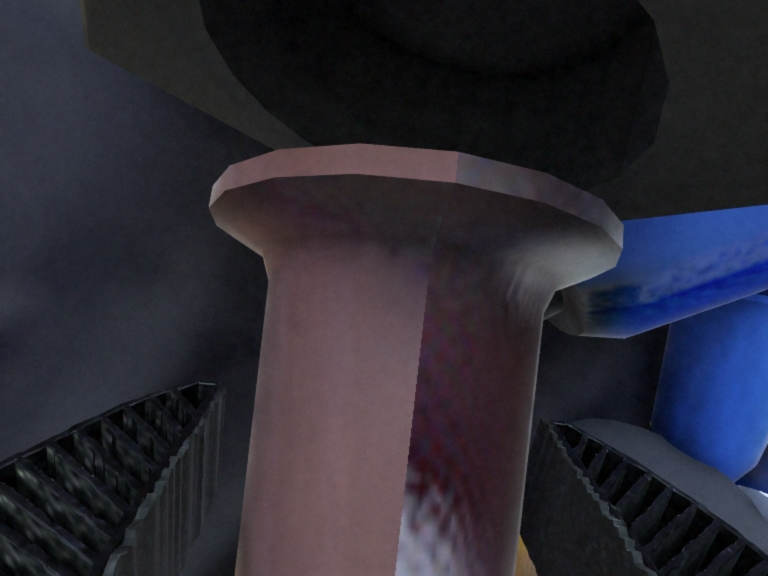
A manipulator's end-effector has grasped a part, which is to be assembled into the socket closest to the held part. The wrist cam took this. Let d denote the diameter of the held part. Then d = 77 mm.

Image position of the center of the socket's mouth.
[416, 103]
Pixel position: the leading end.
[411, 233]
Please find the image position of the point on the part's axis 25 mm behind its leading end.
[396, 355]
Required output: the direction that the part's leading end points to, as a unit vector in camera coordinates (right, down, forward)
[0.12, -0.98, 0.15]
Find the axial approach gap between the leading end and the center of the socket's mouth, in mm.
19 mm
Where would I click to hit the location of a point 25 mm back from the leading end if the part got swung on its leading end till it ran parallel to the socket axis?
[373, 349]
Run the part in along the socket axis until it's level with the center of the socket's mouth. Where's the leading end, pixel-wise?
[437, 154]
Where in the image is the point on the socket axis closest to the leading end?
[384, 197]
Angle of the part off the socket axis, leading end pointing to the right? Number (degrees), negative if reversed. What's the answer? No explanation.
-11
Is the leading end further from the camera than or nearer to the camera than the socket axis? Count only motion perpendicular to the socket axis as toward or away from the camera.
Further
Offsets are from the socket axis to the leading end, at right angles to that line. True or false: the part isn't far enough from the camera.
False
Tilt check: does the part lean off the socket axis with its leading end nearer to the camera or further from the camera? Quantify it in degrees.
0°
